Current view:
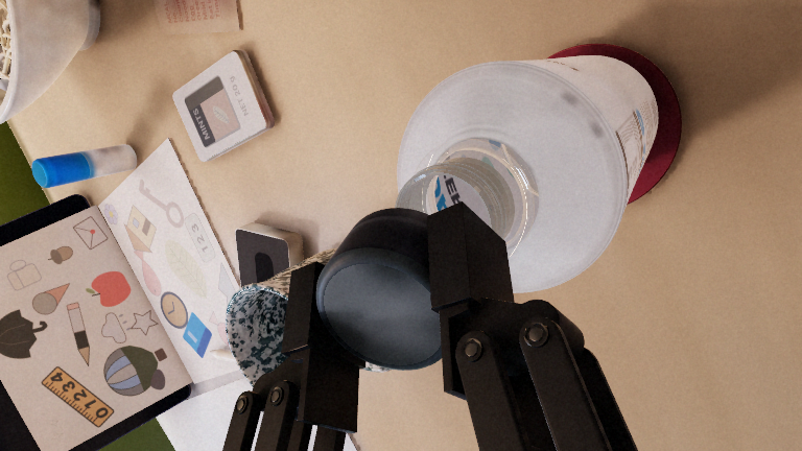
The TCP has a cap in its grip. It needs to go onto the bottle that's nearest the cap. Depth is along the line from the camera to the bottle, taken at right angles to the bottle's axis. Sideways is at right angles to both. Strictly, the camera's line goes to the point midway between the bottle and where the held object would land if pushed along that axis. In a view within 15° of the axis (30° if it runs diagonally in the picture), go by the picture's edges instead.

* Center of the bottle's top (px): [441, 223]
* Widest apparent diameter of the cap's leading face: 136 px
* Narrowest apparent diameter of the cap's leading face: 106 px
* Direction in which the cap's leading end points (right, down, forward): [0.30, -0.49, 0.82]
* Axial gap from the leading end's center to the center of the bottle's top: 5.1 mm
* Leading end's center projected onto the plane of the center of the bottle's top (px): [418, 259]
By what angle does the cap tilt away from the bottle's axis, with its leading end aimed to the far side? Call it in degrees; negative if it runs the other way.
0
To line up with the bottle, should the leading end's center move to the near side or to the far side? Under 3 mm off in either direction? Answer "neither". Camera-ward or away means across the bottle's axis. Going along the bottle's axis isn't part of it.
Near side
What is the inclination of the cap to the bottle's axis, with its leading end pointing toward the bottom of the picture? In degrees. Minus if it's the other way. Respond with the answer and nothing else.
-15
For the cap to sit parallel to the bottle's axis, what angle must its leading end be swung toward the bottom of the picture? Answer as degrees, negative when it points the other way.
+15
